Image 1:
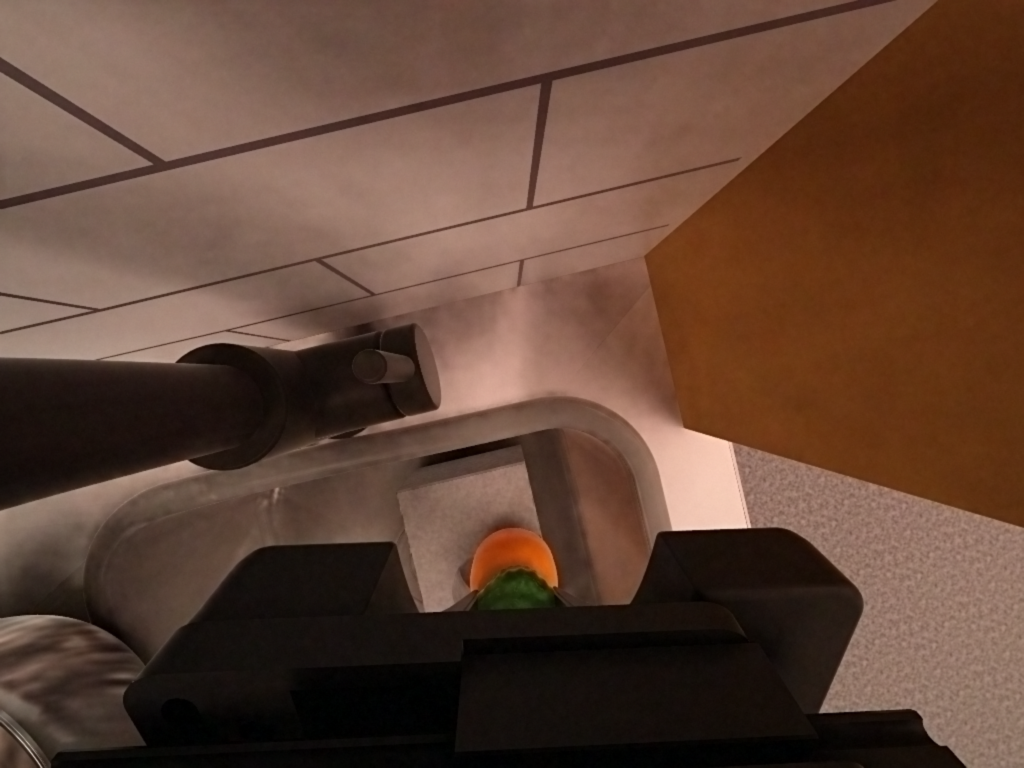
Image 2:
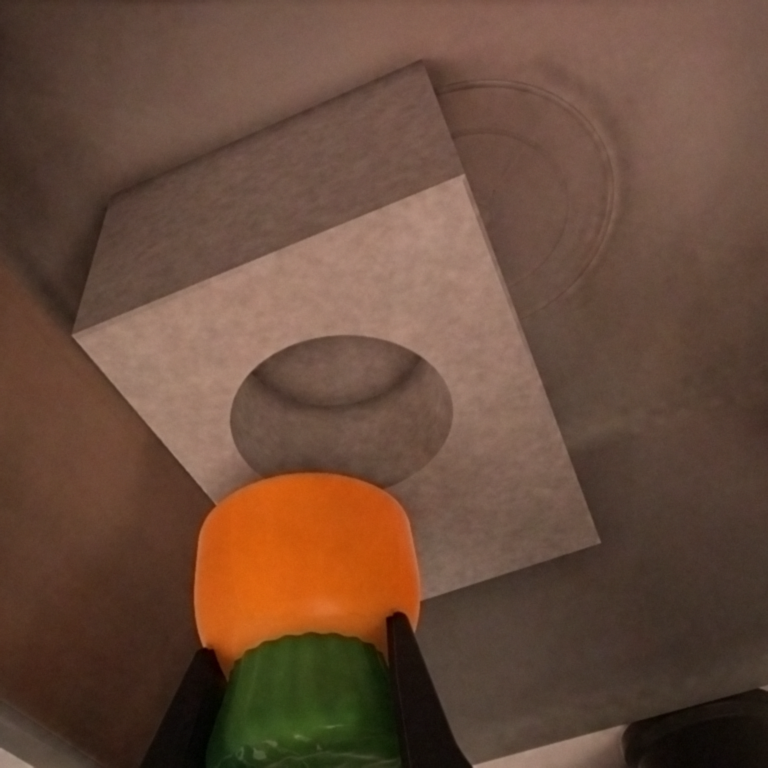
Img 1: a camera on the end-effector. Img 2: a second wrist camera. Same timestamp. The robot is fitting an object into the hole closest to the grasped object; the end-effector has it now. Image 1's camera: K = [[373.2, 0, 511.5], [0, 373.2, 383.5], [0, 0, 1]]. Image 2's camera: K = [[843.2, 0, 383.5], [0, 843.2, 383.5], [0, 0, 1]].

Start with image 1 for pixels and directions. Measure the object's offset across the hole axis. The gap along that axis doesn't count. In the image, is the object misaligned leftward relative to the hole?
No
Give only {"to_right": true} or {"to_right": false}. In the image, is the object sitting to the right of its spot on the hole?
{"to_right": true}
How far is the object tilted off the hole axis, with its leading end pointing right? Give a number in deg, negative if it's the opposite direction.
0
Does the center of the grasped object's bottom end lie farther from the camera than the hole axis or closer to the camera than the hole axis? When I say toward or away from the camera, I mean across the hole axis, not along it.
Closer
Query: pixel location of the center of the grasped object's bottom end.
(513, 567)
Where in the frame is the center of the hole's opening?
(491, 589)
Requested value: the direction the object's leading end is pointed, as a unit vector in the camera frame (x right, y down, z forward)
[-0.01, 0.05, 1.00]
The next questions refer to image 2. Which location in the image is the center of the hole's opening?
(342, 422)
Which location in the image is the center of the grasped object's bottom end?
(305, 537)
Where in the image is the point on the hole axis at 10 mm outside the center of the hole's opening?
(347, 464)
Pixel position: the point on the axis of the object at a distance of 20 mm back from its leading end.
(312, 641)
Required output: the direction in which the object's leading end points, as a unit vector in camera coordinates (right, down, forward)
[-0.12, -0.70, 0.70]
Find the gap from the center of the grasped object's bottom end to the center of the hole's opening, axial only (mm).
10.1
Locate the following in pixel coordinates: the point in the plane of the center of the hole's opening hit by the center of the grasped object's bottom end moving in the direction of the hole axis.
(303, 493)
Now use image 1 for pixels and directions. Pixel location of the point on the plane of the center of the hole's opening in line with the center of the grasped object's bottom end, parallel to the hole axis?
(513, 556)
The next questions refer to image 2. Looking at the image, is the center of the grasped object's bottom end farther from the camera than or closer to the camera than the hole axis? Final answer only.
Farther
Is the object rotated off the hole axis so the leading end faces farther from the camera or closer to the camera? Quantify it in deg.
4 degrees closer
